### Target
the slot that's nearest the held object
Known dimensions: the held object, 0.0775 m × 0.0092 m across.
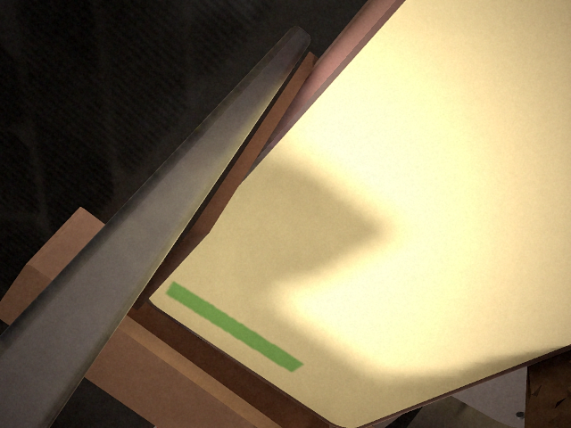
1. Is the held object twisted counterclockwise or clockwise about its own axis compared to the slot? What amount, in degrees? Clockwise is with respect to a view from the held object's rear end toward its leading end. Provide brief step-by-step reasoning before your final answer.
Across its leading end, its midline runs from [145, 290] to [336, 418]
Matched to the slot, that would run from [146, 288] to [336, 420]
So it's rolled about 1° counterclockwise
Answer: 1° counterclockwise
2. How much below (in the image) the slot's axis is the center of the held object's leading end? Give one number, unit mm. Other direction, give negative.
3.5
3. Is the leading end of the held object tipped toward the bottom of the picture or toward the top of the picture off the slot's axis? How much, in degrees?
1° up
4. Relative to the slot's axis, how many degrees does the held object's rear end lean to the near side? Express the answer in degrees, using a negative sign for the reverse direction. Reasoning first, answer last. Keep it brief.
If it were straight, the held object would be seen about 42° from end-on
It's seen about 34° from end-on
Its rear end leans 42 - 34 = 8° to the near side, so its leading end points to the far side
Answer: 8
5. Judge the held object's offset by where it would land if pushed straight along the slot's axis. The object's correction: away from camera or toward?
Toward the camera.
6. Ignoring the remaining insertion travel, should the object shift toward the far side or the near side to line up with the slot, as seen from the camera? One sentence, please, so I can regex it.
It should shift toward the near side.
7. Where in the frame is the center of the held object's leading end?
[244, 356]
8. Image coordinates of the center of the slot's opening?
[220, 358]
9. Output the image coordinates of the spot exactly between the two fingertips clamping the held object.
[437, 220]
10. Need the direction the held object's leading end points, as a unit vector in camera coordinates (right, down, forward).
[-0.52, 0.48, 0.71]
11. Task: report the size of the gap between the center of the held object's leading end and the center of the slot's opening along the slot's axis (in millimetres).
2.9
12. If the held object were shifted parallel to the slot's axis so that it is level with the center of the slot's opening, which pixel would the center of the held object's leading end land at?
[239, 360]
